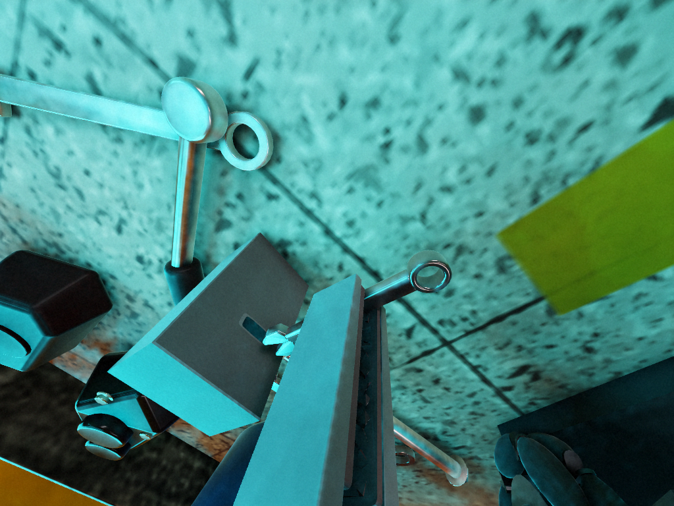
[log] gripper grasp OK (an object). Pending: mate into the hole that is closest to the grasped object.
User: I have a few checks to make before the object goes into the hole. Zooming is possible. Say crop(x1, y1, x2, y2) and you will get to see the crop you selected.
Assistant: crop(210, 300, 330, 420)
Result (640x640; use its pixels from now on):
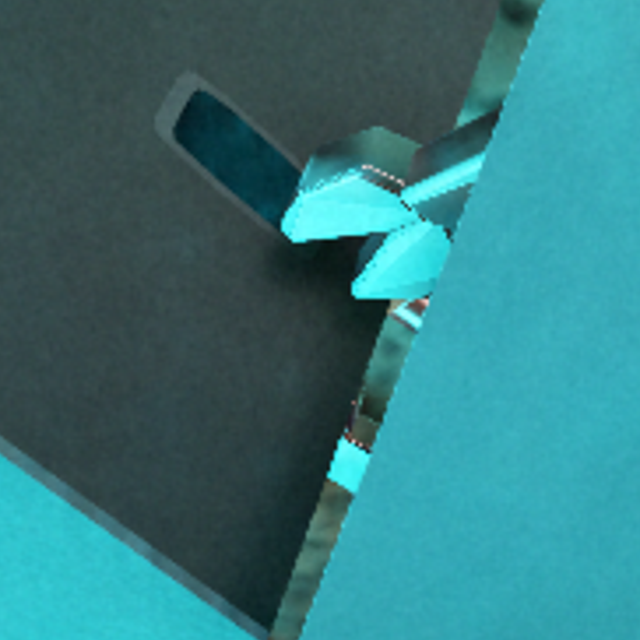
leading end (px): (327, 244)
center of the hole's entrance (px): (249, 165)
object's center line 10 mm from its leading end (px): (414, 203)
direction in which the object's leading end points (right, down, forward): [-0.80, 0.47, 0.37]
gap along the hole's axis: 9 mm
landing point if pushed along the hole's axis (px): (253, 279)
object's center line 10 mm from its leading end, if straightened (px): (414, 203)

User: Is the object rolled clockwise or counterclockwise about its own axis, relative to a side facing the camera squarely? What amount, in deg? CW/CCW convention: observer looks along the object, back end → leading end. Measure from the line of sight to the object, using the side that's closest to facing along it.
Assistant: 36 deg counterclockwise

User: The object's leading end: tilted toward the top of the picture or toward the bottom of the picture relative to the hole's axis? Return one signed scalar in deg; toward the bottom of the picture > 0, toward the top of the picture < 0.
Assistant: 0

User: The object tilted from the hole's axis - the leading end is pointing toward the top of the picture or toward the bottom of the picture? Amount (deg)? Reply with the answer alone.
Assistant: 0 deg

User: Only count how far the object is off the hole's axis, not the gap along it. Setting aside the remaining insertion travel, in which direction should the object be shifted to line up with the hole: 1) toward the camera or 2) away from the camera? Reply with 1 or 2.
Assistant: 2

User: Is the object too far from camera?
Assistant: No
